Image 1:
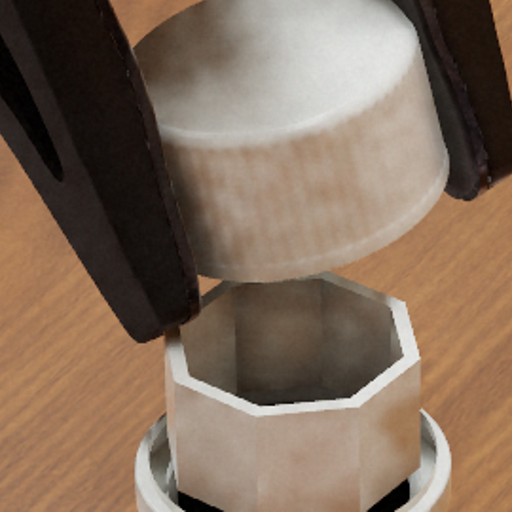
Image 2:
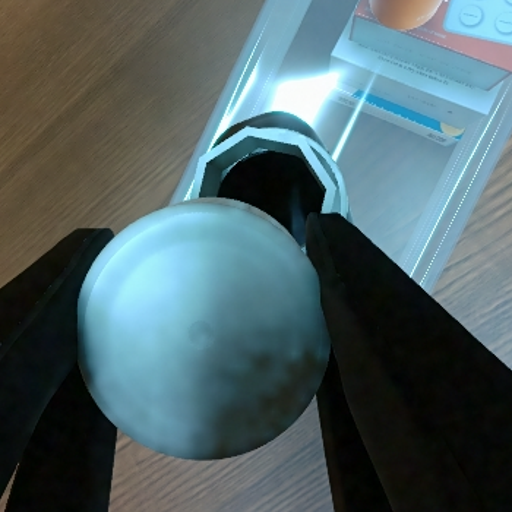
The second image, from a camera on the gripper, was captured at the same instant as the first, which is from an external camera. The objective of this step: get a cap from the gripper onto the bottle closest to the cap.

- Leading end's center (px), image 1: [296, 192]
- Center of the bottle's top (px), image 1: [291, 341]
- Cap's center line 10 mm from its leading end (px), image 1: [275, 104]
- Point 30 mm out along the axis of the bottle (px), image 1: [286, 63]
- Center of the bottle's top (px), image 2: [258, 200]
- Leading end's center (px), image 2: [211, 298]
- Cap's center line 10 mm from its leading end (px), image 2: [205, 319]
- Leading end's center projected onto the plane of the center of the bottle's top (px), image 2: [221, 291]
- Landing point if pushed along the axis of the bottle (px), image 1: [297, 247]
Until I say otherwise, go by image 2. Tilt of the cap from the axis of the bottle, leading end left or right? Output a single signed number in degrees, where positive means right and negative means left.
-10
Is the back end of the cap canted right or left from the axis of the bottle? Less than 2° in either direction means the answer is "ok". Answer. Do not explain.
Right
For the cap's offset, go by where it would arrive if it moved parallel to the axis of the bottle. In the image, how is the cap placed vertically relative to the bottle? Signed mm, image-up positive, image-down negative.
-14.6 mm
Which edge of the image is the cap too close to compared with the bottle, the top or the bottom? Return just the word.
bottom
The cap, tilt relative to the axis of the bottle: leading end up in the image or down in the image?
Up
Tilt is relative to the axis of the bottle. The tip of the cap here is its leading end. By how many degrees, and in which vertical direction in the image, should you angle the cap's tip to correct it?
4° down
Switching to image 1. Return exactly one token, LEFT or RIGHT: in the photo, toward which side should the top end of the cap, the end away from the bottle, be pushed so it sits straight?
RIGHT
